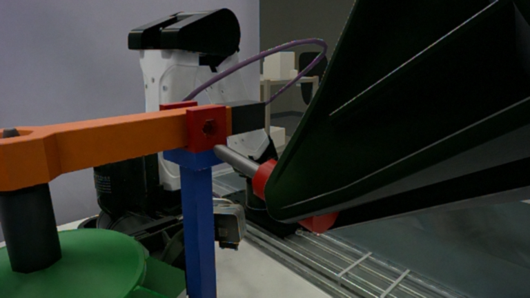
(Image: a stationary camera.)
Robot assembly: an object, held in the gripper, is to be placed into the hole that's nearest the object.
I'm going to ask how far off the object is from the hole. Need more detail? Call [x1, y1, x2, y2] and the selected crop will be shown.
[180, 100, 280, 200]
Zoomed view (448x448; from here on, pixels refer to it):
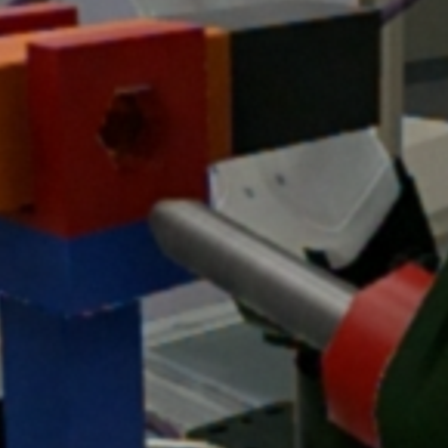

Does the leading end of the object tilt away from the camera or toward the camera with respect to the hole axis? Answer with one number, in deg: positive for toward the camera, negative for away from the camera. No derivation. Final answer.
-1

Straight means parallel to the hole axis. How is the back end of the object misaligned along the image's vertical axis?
Tilted down

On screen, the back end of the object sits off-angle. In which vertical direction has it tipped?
Down

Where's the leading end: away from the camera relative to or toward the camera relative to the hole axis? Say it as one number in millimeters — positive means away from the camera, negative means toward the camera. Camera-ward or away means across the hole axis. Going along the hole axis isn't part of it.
+2
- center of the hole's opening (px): [138, 129]
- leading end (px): [160, 215]
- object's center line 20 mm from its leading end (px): [294, 293]
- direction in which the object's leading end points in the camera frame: [-0.67, -0.34, 0.66]
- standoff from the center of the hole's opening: 4 mm
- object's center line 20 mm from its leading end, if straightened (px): [309, 258]
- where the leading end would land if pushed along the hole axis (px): [136, 208]
